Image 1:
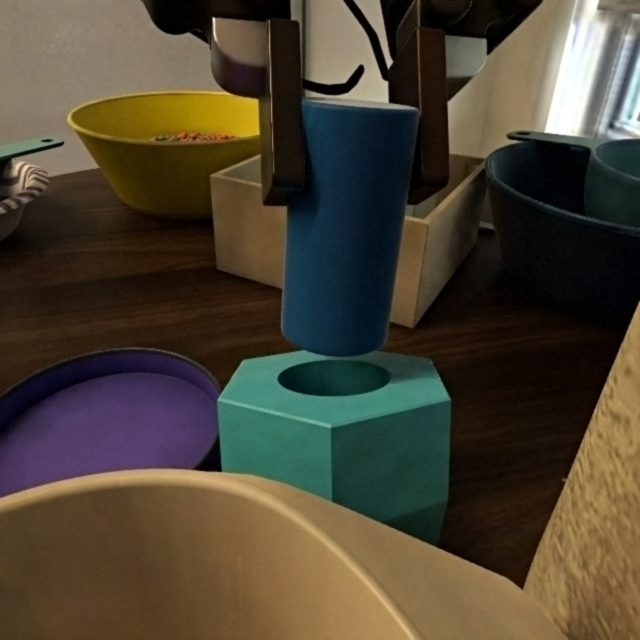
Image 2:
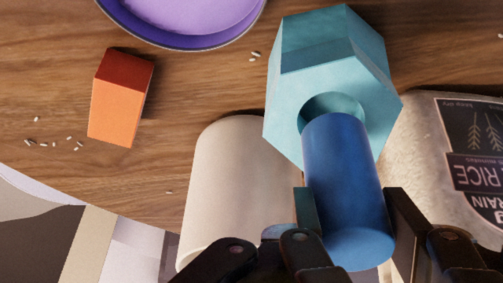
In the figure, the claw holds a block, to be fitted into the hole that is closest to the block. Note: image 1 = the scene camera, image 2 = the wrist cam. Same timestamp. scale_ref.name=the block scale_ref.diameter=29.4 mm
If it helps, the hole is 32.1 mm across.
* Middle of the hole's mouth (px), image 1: (334, 376)
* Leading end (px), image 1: (333, 332)
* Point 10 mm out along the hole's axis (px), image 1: (333, 342)
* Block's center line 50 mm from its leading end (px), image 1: (352, 144)
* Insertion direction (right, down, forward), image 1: [0.02, 0.98, 0.22]
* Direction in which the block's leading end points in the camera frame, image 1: [-0.08, 0.90, 0.42]
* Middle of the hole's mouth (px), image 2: (330, 122)
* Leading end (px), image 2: (333, 136)
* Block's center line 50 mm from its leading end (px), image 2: (350, 229)
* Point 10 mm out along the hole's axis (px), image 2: (332, 132)
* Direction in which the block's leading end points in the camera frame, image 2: [0.01, -0.70, 0.71]
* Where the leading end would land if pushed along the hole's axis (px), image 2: (330, 122)
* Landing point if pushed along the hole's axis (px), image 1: (334, 376)
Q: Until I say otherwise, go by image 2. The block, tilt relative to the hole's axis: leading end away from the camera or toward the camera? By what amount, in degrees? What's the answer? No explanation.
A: Toward, 13.7 degrees
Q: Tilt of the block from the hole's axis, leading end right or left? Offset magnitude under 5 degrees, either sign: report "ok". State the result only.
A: ok
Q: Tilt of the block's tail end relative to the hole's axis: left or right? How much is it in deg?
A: Right, 0.2 degrees
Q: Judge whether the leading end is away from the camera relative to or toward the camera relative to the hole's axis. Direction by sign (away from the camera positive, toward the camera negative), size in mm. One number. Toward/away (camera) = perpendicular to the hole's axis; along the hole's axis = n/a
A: 0.2
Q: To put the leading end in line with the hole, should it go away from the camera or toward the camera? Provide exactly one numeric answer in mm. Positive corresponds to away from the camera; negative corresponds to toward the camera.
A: -0.2
